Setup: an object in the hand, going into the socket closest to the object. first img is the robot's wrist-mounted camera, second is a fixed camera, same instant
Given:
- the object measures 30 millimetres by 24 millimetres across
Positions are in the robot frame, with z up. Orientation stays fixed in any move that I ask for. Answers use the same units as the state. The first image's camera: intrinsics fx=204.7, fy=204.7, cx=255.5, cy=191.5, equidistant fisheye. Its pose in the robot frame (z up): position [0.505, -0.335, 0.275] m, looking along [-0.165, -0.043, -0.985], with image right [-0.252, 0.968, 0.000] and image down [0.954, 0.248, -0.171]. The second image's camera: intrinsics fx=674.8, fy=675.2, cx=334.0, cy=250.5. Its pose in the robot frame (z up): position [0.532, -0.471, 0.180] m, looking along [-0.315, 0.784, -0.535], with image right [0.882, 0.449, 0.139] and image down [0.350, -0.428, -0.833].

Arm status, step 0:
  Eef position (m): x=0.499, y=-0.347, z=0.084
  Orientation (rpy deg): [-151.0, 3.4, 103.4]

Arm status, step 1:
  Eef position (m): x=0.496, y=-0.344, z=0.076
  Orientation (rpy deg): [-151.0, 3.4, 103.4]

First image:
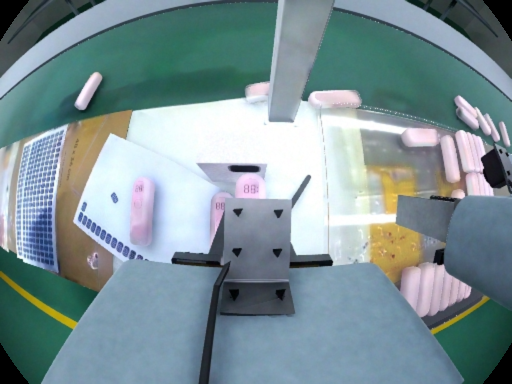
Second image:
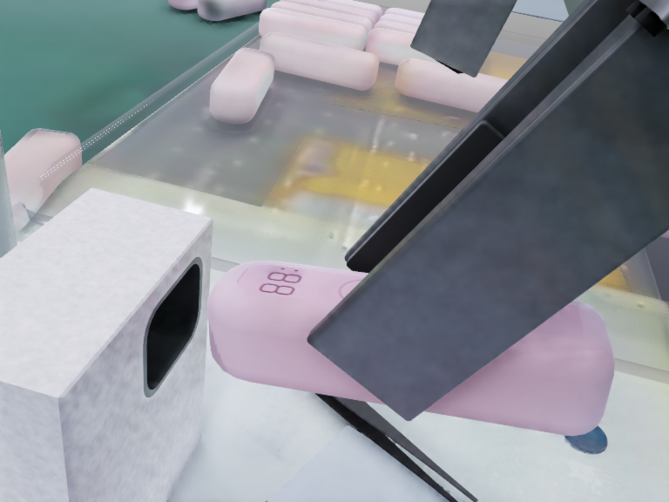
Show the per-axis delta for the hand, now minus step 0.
x=-0.003, y=0.003, z=-0.008
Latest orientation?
[-151.0, 3.4, 103.4]
